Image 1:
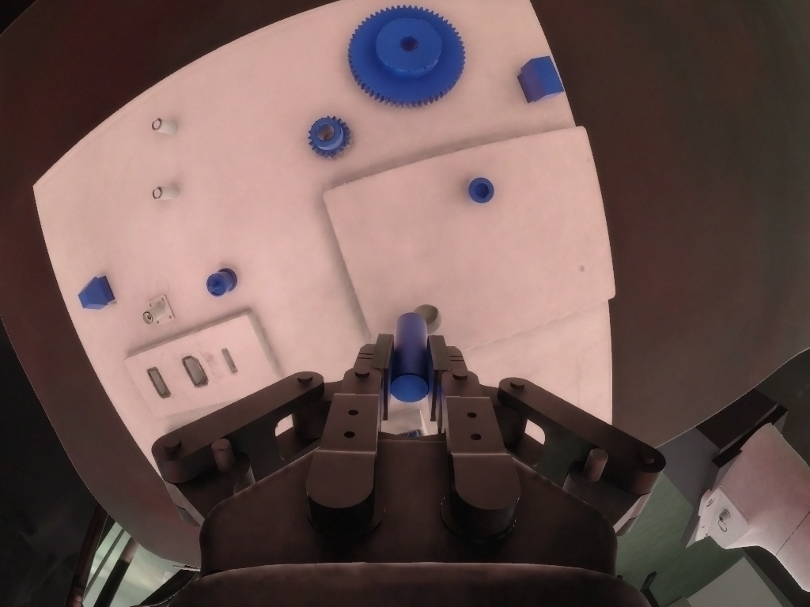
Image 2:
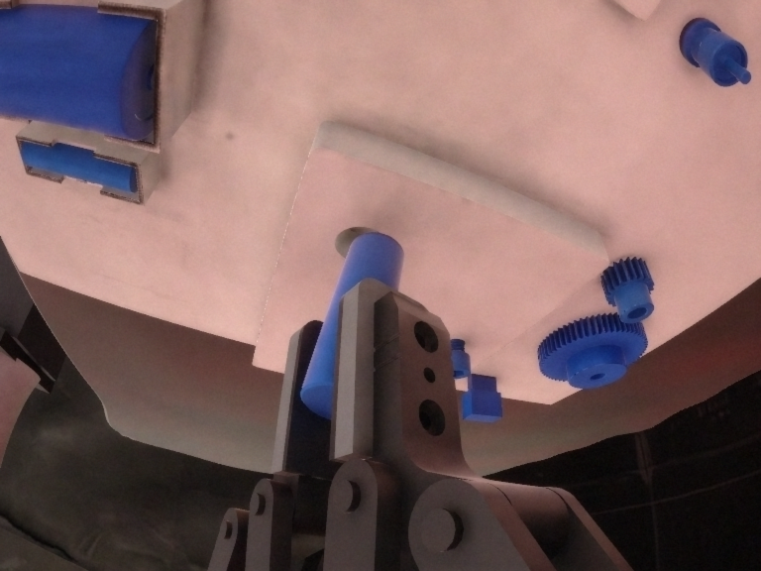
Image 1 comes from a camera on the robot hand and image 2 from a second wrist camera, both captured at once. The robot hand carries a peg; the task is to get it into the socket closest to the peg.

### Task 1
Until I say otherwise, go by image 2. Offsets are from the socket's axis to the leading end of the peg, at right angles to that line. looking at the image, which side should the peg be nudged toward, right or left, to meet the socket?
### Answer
left
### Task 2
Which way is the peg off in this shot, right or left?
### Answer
It's off to the right.
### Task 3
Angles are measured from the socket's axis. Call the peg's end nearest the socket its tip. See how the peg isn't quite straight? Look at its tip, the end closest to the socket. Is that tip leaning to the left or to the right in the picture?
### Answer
Right
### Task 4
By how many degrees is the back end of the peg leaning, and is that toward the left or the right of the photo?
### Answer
6°, toward the left.
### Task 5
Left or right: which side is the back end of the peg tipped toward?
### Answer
Left
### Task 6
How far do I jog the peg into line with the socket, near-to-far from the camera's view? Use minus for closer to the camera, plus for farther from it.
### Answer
+7 mm
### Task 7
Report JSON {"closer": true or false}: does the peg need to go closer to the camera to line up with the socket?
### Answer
{"closer": false}
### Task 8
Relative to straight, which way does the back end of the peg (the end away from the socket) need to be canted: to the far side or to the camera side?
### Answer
Far side
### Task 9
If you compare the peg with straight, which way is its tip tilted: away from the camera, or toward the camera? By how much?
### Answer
Away from the camera, 10 degrees
